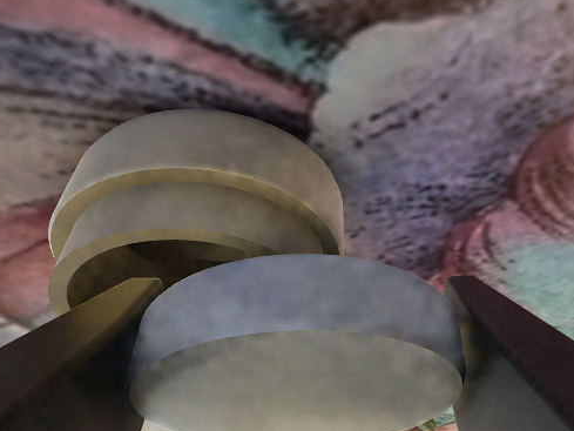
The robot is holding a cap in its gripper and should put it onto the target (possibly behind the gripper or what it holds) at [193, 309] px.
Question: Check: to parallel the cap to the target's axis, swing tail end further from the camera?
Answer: No
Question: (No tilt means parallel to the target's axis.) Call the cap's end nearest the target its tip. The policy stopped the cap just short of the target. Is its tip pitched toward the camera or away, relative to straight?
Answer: Its tip is pitched toward the camera.
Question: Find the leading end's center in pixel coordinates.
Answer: x=306, y=335
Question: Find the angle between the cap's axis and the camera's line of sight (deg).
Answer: 65.6
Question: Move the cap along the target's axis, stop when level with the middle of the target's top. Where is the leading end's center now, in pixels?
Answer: x=307, y=309
